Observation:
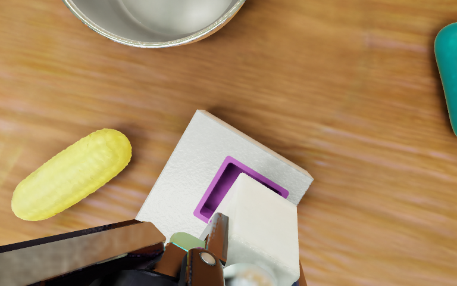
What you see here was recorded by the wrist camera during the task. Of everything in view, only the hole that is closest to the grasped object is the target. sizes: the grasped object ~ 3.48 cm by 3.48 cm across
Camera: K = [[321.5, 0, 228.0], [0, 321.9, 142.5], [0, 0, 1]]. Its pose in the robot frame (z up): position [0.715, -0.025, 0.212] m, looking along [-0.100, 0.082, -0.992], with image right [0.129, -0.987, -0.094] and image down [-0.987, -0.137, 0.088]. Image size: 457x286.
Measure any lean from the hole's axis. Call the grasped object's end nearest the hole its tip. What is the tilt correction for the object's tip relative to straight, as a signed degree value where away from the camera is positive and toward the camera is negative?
+9°
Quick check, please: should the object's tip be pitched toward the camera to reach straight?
No
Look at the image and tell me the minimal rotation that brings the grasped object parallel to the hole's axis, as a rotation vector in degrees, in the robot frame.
[0, 9, 0]
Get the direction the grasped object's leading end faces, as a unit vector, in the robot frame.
[0.15, 0.01, -0.99]
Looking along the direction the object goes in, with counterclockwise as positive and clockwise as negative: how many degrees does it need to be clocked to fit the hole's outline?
2°
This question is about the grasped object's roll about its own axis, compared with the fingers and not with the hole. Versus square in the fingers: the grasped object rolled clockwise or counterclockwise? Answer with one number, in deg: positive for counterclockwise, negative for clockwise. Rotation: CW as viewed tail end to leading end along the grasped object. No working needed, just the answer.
-1
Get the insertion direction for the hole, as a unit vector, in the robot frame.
[0.00, 0.00, -1.00]
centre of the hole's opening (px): (240, 203)
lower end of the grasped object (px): (251, 213)
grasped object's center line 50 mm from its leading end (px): (246, 272)
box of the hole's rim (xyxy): [198, 161, 283, 244]
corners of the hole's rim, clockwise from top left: (229, 161), (283, 193), (250, 244), (198, 212)
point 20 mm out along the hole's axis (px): (238, 213)
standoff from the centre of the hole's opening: 16.1 mm
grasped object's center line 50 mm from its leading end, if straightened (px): (248, 254)
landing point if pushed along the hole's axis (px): (252, 205)
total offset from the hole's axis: 7.2 mm
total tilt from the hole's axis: 9°
